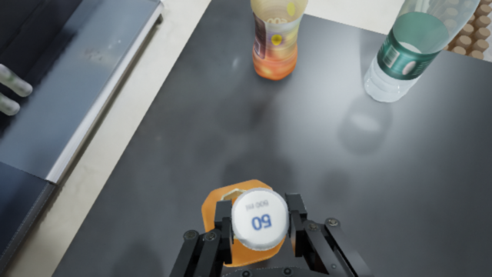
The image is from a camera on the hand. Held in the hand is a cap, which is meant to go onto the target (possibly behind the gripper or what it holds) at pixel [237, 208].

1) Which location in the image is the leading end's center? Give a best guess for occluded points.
[259, 221]

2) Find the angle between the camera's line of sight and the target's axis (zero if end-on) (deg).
10 deg

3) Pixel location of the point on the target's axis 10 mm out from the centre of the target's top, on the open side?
[236, 206]

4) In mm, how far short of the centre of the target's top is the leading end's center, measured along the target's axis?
Can't tell exactly when looking along the axis: probably 0 to 21 mm. A look from the side would help.

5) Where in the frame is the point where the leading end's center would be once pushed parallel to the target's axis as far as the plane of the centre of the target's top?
[259, 223]

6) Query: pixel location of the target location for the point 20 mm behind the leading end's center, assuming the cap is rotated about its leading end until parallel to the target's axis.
[259, 216]

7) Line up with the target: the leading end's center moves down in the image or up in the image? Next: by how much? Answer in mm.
up, 9.2 mm

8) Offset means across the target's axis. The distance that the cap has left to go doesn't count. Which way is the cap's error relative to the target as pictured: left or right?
Right

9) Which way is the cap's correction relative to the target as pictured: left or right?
Left

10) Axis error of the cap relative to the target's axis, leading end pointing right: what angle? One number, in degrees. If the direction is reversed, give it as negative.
0
